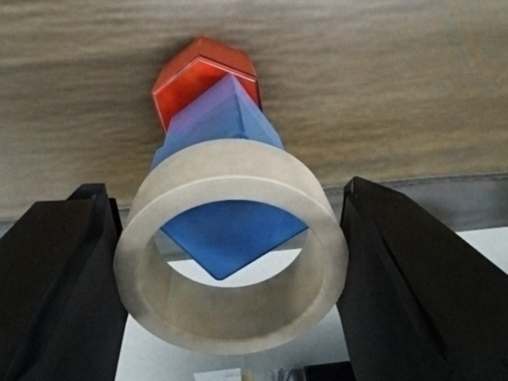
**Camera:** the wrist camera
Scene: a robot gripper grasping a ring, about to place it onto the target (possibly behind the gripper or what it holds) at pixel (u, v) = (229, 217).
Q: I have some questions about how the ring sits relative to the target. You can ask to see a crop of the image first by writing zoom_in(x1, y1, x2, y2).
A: zoom_in(80, 40, 390, 350)
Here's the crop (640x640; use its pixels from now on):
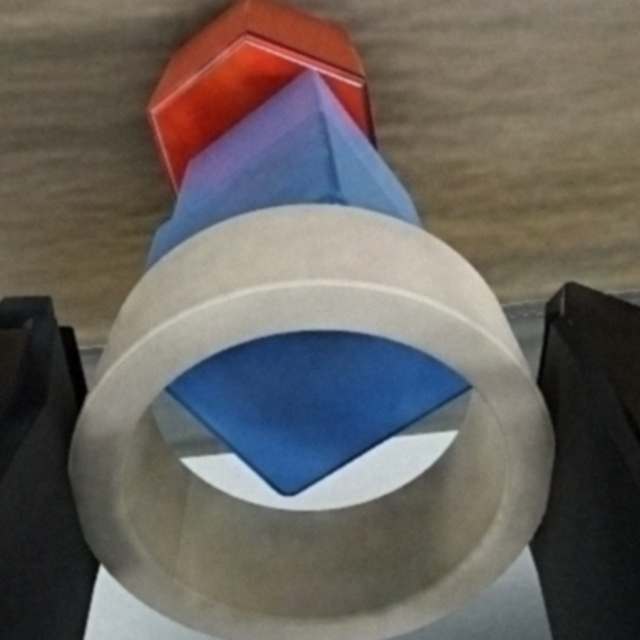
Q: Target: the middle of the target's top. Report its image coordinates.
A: (308, 366)
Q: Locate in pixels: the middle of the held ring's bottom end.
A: (313, 389)
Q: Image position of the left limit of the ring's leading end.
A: (109, 403)
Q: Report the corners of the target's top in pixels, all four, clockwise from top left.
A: (111, 349), (337, 188), (490, 383), (286, 507)
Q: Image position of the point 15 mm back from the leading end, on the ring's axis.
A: (318, 494)
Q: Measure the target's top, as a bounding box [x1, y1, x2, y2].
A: [111, 188, 490, 507]
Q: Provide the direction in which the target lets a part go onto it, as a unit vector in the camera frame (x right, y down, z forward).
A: [-0.10, -0.50, 0.86]
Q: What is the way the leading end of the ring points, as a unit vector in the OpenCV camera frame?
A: [-0.08, -0.50, 0.86]
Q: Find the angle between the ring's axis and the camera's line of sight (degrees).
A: 36 degrees
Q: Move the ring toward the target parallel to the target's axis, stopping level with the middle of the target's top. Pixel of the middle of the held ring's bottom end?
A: (310, 349)
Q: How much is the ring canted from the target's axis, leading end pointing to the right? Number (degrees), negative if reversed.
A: +1
